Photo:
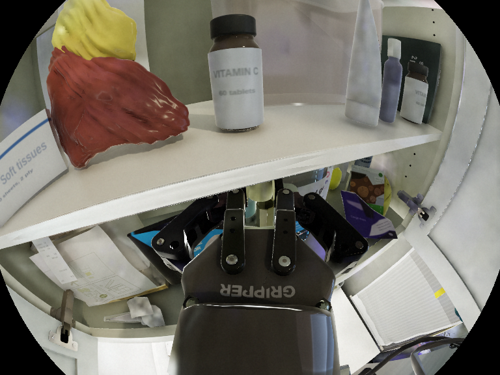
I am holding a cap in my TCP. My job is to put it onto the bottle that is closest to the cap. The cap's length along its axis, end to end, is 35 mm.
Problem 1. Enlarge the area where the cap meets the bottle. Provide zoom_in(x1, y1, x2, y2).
zoom_in(200, 160, 300, 260)
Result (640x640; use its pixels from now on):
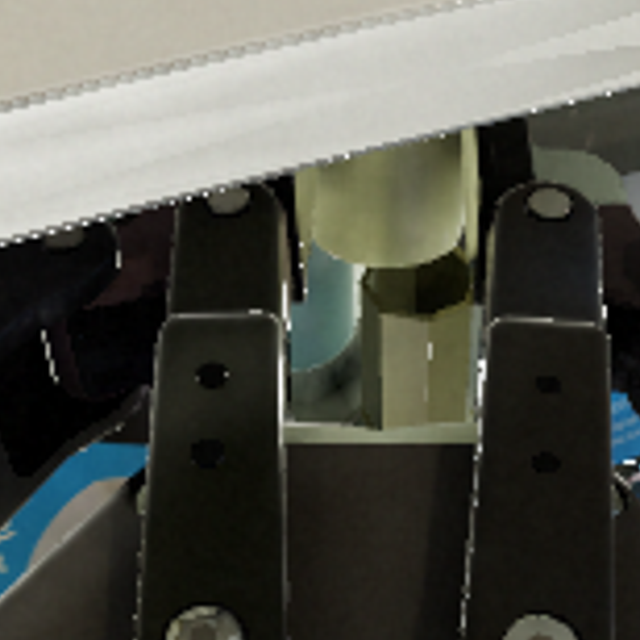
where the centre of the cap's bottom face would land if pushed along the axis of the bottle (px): (387, 270)
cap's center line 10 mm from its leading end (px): (387, 176)
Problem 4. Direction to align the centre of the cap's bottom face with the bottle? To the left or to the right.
right
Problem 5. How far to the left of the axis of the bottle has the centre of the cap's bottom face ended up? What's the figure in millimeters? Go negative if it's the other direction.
5.6
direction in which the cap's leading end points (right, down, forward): [0.01, 0.90, 0.43]
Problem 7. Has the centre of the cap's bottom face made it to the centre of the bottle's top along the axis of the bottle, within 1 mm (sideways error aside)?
no
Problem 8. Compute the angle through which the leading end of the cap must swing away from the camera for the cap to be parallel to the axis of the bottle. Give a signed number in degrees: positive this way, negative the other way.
12
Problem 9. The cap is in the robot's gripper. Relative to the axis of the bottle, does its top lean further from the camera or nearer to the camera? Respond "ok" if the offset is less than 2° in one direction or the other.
further
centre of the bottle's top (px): (420, 278)
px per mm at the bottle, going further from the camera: 4.1
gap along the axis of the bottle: 8.2 mm
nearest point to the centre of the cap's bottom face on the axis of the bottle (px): (421, 240)
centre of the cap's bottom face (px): (386, 232)
